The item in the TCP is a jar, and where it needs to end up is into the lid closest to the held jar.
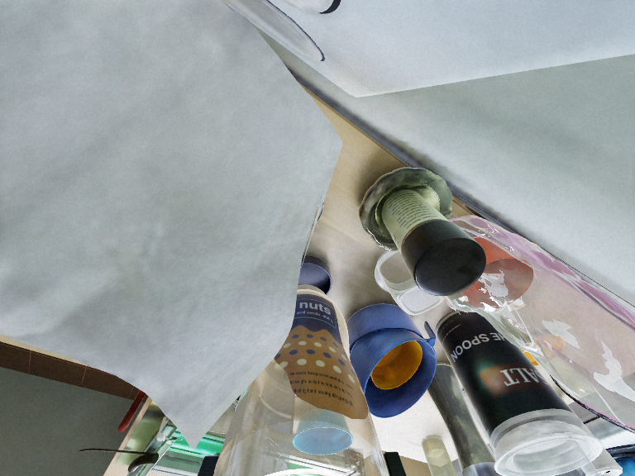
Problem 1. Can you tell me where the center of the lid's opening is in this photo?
(305, 283)
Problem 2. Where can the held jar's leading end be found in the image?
(304, 308)
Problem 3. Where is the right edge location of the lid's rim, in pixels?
(330, 284)
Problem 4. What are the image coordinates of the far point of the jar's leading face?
(303, 332)
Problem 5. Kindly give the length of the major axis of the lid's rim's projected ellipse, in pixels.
50 px
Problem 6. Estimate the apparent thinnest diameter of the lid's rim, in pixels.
39 px
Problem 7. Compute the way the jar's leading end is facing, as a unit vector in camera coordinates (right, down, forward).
[-0.04, -0.15, 0.99]
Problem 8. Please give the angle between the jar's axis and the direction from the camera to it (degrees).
25 deg
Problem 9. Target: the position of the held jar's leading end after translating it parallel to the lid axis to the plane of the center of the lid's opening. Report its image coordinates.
(305, 293)
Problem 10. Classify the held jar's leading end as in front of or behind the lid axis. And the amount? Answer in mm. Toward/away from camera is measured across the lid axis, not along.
Behind, 16 mm
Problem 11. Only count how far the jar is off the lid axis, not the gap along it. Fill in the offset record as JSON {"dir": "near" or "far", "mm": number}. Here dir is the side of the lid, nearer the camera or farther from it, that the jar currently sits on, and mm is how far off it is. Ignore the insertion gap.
{"dir": "far", "mm": 16}
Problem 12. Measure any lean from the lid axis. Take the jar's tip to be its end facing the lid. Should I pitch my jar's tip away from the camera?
No.
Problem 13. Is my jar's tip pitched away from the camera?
Yes.
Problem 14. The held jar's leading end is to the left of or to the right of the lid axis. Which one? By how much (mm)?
0 mm
